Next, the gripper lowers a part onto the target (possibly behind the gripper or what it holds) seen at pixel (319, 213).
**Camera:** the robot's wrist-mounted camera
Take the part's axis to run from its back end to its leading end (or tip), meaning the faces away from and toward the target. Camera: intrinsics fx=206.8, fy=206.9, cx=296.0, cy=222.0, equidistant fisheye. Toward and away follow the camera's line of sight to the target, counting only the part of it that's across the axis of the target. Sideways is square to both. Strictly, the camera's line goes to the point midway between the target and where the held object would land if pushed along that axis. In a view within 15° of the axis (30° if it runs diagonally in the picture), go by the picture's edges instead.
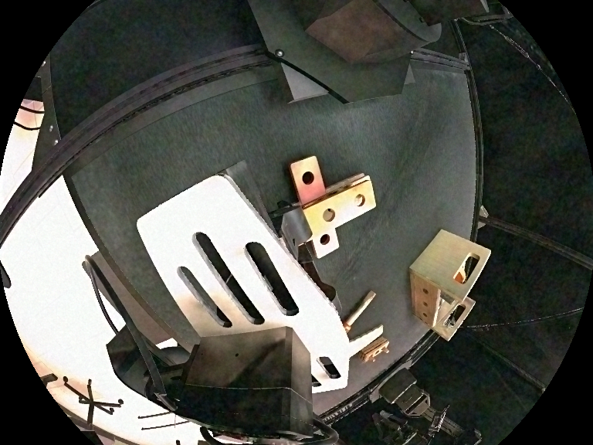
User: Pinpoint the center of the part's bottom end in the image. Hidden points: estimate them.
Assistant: (326, 213)
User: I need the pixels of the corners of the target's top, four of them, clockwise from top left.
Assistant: (245, 234), (369, 174), (373, 197), (257, 259)
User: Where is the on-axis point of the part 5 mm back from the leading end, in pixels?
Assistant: (328, 215)
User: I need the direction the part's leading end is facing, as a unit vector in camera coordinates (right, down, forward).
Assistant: [-0.32, -0.27, 0.91]
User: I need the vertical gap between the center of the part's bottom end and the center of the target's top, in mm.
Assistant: 15 mm
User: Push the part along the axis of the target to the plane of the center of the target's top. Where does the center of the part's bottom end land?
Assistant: (318, 209)
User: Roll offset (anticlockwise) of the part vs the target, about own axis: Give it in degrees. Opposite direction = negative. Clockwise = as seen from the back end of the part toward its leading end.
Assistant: 0
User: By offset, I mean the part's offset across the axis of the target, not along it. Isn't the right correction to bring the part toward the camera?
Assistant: No
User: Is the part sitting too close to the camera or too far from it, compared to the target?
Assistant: Too close
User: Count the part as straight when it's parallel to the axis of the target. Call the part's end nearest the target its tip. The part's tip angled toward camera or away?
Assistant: away
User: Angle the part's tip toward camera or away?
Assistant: toward
